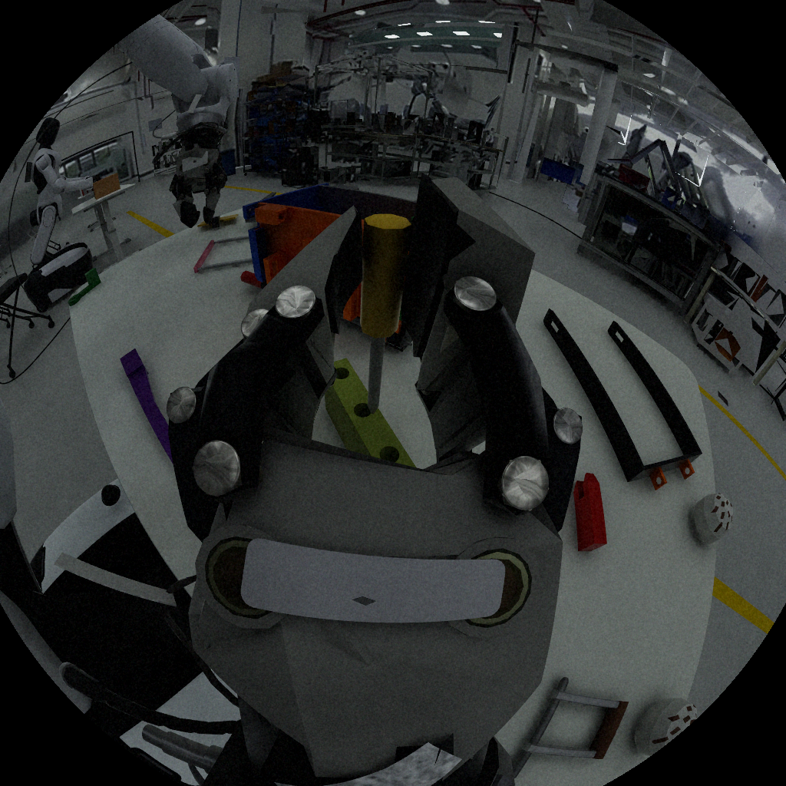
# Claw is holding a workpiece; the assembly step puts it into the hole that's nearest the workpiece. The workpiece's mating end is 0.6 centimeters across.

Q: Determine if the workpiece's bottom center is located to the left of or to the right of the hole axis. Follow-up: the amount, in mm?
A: Right, 5.6 mm

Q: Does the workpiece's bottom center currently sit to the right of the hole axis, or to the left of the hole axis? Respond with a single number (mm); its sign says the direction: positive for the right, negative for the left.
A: 5.6

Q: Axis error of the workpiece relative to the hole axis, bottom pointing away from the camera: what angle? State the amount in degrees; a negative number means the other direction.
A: 3

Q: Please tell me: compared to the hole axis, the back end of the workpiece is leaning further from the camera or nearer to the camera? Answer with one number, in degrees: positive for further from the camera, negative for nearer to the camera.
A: -3

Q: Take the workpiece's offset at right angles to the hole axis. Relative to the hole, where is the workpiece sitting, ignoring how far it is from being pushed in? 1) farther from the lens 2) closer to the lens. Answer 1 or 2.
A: 2

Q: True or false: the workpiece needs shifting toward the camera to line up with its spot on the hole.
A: False

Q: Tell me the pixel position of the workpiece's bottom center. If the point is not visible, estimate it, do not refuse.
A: [372, 412]

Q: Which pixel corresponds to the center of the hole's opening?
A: [362, 410]

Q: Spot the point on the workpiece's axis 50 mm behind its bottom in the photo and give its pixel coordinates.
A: [377, 344]

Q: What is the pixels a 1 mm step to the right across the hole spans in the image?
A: 1.8

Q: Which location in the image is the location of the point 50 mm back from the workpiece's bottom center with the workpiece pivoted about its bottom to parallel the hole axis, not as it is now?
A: [378, 341]

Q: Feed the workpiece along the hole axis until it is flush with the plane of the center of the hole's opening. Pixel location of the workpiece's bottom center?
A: [372, 418]
